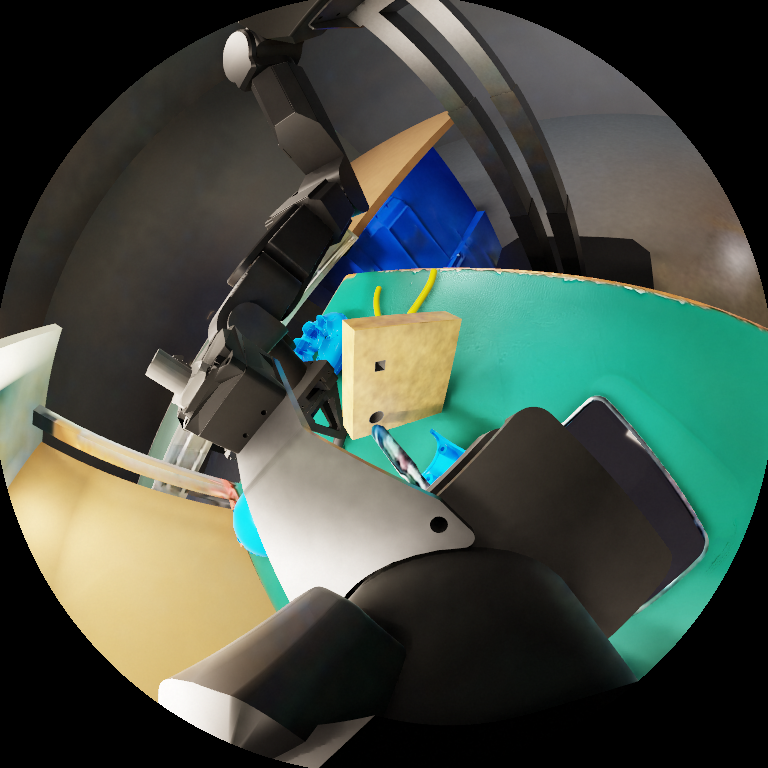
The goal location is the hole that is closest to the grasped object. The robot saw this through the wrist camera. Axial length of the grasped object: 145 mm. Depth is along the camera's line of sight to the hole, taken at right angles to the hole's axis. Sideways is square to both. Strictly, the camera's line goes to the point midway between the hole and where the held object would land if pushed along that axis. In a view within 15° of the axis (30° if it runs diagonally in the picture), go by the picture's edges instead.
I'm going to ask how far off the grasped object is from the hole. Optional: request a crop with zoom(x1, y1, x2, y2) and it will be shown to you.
zoom(320, 390, 420, 490)
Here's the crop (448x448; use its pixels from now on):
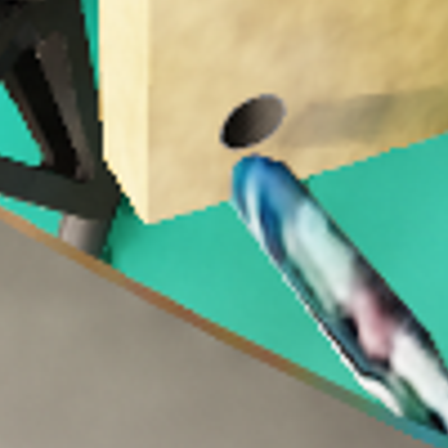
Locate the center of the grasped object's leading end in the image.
(245, 165)
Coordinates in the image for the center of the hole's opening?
(252, 122)
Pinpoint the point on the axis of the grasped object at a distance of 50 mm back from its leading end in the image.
(395, 357)
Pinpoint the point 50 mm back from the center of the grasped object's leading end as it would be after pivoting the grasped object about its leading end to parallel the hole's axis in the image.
(392, 361)
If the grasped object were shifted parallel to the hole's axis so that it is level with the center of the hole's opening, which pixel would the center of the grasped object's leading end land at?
(219, 130)
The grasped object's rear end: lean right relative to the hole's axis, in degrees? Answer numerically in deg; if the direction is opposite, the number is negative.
1
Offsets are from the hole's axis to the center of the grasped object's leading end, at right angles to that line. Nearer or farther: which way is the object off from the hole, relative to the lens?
Nearer
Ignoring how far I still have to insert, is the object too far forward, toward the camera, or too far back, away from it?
It's too far forward.
